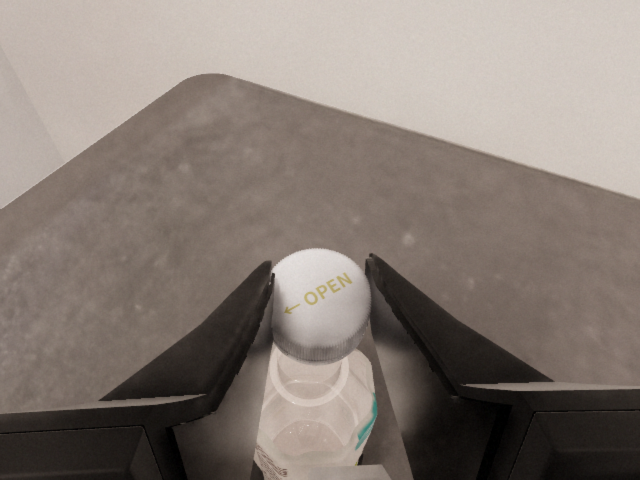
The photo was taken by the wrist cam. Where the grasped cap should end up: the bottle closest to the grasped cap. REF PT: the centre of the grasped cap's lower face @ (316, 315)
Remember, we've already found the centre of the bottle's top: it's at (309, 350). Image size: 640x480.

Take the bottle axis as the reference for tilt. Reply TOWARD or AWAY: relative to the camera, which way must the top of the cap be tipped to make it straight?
AWAY
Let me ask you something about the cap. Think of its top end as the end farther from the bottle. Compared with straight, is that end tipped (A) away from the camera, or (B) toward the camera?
B
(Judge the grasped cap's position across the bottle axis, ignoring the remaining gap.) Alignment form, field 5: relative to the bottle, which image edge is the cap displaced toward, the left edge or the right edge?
Right edge
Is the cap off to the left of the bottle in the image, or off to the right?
It's off to the right.
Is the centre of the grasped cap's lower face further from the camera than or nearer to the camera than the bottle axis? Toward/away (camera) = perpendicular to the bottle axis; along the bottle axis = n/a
Nearer
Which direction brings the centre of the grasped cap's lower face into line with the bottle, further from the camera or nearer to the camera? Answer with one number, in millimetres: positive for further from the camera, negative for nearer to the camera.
4.2
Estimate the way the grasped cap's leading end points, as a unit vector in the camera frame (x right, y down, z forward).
[-0.01, 0.55, 0.84]
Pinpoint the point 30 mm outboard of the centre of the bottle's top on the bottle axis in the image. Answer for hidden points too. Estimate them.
(310, 309)
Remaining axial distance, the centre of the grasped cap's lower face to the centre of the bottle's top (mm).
33.8 mm
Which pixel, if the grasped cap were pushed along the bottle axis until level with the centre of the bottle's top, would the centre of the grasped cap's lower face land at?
(314, 361)
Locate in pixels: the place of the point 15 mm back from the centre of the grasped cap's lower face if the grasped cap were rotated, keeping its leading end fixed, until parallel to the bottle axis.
(317, 288)
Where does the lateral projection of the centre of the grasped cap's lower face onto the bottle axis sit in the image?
(310, 303)
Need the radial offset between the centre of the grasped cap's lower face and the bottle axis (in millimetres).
4.6 mm
